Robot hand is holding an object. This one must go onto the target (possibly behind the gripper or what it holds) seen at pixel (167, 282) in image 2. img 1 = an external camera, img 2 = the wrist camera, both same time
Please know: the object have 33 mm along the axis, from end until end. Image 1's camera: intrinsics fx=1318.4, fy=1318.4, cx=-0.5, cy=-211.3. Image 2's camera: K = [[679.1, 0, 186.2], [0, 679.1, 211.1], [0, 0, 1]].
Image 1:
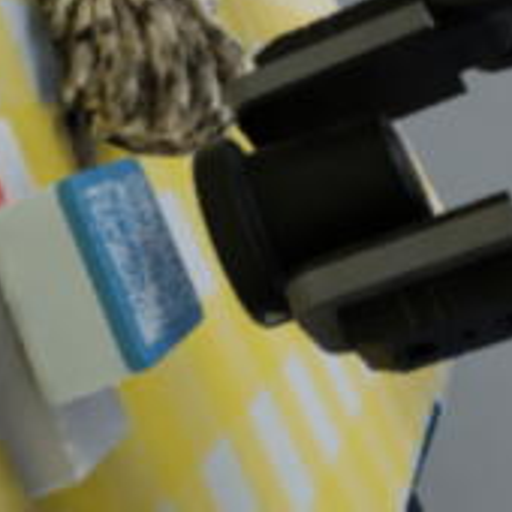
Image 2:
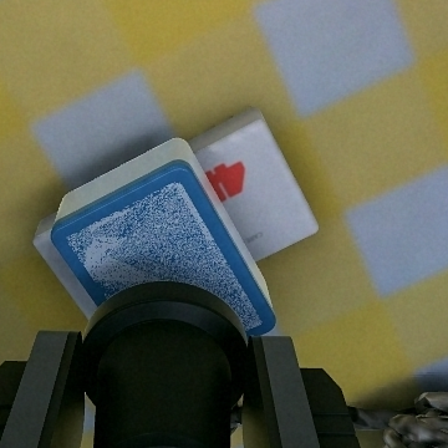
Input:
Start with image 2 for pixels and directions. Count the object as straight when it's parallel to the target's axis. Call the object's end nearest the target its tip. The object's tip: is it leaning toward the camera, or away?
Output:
toward
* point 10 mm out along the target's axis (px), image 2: (167, 309)
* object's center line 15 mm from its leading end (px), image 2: (163, 403)
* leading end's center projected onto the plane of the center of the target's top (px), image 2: (164, 309)
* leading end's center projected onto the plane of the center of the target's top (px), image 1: (160, 266)
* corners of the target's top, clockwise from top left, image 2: (42, 232), (185, 158), (282, 327), (151, 387)
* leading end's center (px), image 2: (164, 347)
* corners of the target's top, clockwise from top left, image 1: (69, 173), (137, 153), (208, 318), (151, 372)
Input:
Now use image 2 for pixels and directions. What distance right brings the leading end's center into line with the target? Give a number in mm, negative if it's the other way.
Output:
0.6
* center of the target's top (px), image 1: (144, 250)
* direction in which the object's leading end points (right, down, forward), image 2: [-0.01, -0.45, 0.89]
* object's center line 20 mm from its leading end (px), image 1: (338, 196)
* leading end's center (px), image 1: (229, 237)
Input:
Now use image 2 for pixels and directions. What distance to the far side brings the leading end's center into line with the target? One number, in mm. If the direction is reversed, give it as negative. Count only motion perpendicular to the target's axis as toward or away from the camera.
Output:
-6.4
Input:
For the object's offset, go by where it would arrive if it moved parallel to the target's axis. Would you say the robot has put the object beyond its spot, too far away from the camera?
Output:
Yes
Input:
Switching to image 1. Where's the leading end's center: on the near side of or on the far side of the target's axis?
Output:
far side
